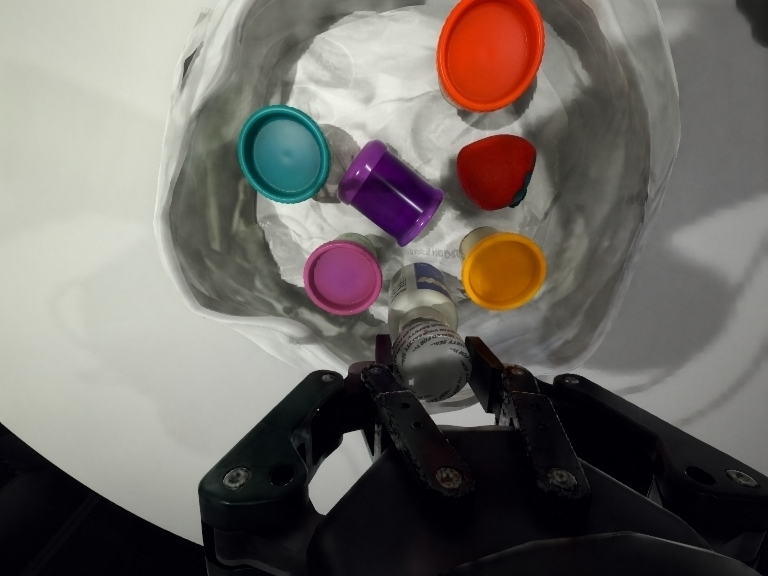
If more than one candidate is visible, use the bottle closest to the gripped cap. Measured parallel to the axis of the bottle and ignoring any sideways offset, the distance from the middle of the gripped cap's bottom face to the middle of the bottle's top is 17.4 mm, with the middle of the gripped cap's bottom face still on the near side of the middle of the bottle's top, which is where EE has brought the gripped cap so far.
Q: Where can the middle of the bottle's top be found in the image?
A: [425, 341]

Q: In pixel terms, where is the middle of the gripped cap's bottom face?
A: [426, 351]

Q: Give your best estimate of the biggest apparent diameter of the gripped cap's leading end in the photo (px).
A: 69 px

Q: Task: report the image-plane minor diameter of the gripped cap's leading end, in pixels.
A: 58 px

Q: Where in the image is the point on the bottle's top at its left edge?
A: [397, 344]

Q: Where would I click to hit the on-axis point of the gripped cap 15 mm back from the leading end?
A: [431, 368]

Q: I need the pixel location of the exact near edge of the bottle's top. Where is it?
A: [421, 316]

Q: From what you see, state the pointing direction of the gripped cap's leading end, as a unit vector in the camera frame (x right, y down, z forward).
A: [-0.03, -0.37, 0.93]

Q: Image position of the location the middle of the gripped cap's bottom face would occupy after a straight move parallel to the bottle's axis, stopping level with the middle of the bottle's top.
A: [423, 334]

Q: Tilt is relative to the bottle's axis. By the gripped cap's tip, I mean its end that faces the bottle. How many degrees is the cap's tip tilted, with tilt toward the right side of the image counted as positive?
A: -4°

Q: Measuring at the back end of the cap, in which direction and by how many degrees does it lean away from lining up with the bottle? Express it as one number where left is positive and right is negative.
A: -4°

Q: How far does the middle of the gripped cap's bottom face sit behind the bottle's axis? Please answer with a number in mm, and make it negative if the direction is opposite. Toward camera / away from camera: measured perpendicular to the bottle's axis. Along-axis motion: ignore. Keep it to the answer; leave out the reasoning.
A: -5
